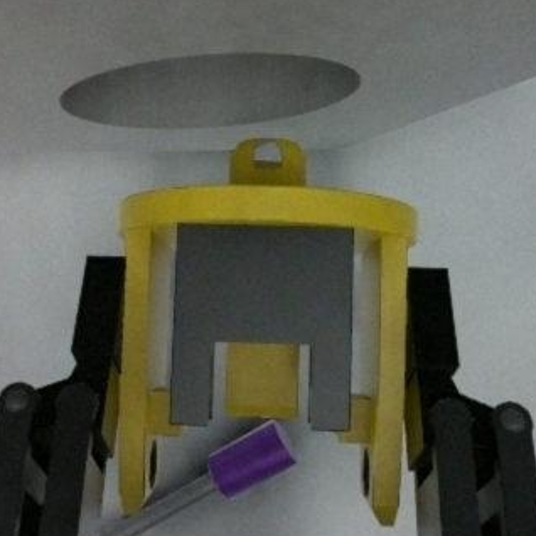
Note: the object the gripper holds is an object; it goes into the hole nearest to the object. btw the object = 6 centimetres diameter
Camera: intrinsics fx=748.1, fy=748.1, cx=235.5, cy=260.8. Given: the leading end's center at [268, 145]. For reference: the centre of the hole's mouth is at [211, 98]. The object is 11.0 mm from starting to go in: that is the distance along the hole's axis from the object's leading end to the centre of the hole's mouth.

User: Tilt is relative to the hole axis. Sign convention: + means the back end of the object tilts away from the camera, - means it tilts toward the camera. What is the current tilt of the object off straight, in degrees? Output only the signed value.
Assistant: -4.3
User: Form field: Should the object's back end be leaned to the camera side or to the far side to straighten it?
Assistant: The back end should be leaned 4.3° to the far side.
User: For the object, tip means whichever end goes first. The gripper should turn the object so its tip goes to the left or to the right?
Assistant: So the tip goes to the left.
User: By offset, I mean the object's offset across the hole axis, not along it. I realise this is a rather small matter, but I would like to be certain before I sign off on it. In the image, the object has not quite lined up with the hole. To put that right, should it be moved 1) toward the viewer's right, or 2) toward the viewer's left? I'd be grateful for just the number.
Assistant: 2
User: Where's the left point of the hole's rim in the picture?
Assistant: [64, 110]
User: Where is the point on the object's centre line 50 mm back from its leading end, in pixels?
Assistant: [261, 391]
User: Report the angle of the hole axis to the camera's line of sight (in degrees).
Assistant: 76.6°
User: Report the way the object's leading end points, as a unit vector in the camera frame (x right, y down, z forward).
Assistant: [0.03, -1.00, 0.09]
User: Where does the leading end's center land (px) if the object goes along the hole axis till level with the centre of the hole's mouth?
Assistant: [264, 91]
